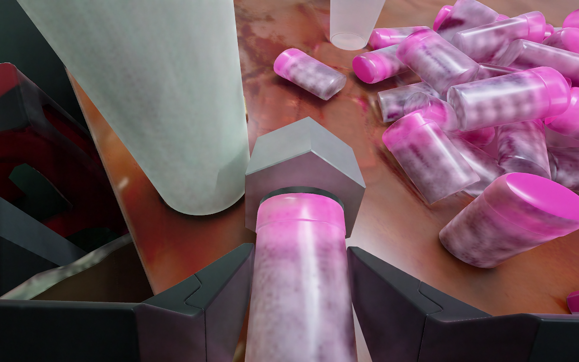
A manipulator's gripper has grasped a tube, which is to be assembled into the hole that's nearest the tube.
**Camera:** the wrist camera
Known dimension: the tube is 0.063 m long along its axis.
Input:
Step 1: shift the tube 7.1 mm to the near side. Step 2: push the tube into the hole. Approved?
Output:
No. That move goes the wrong way. Swing the tube's tail end 20° to the near side, pivoting on its leading end. Move the tube 7.1 mm to the far side. Then push it straight in.
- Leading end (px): (300, 203)
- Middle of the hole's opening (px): (301, 208)
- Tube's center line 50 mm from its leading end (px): (301, 330)
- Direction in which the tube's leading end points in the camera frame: [0.02, -0.80, 0.59]
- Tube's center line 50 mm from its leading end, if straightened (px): (300, 308)
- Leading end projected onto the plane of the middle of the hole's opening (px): (300, 196)
